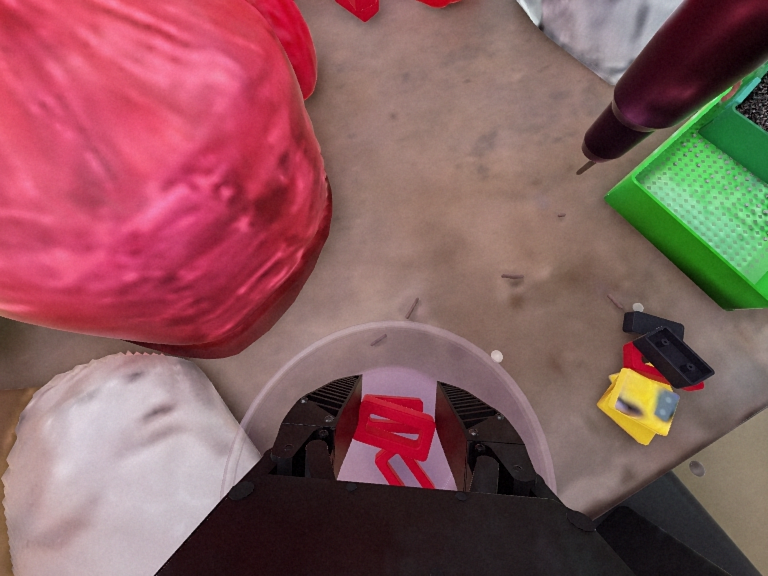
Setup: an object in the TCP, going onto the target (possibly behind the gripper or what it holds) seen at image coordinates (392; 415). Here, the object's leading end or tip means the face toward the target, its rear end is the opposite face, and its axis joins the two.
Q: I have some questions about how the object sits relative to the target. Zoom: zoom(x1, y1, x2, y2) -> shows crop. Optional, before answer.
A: zoom(320, 360, 440, 480)
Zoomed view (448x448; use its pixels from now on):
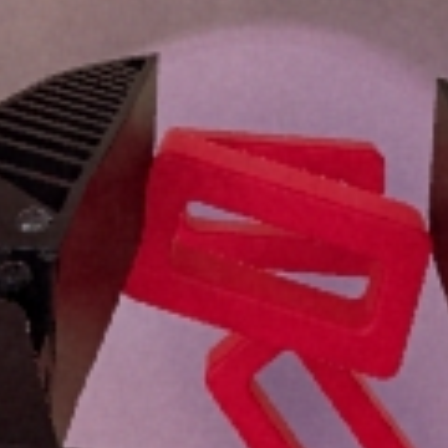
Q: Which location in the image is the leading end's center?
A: (275, 237)
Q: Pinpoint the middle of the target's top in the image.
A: (269, 206)
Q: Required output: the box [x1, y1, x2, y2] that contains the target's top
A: [147, 133, 387, 281]
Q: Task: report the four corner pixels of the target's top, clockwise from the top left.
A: (157, 133), (387, 150), (383, 281), (147, 264)
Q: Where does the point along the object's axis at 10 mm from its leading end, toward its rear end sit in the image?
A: (275, 263)
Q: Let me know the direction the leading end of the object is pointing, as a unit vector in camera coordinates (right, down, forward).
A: [0.04, 0.07, 1.00]
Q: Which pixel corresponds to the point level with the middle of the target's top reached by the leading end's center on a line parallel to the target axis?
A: (269, 190)
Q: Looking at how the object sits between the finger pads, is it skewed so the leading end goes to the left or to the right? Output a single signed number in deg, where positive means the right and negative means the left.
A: 0
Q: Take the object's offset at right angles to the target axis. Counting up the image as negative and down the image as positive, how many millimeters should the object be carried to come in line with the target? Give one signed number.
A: +3.1 mm
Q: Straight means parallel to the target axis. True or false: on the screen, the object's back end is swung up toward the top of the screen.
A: False
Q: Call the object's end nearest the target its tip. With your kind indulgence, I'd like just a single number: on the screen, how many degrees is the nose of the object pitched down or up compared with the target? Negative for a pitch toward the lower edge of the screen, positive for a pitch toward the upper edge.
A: +7°
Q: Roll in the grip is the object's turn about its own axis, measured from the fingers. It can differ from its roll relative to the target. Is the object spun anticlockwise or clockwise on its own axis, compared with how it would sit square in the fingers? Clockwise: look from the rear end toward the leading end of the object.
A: clockwise
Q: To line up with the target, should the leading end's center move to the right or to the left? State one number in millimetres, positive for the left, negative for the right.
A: 0.2
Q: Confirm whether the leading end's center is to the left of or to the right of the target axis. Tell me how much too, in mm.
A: right, 0.2 mm
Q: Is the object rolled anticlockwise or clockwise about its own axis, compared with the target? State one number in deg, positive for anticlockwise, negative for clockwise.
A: -13
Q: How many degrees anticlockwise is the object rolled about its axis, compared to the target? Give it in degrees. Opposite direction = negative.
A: -13
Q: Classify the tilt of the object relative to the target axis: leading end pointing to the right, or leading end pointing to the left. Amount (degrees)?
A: right, 2°
